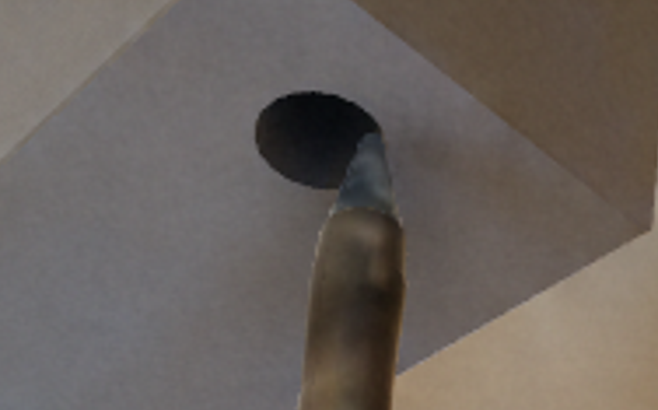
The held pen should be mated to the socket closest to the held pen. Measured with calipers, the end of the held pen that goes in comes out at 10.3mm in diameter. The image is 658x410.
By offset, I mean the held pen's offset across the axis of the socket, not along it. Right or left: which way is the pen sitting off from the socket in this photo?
right

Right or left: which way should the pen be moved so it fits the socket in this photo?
left

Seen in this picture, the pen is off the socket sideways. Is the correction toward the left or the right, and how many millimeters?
Toward the left, 5.7 mm

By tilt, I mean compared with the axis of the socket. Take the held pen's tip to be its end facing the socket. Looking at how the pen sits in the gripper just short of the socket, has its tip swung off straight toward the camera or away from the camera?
Its tip has swung 2° toward the camera.

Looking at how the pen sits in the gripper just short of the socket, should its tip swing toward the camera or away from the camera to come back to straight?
Its tip should swing 2° away from the camera.

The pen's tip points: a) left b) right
a

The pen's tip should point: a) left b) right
b

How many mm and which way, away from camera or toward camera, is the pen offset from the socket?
4.3 mm toward the camera.

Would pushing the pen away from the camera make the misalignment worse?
No

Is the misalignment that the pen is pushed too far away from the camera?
No
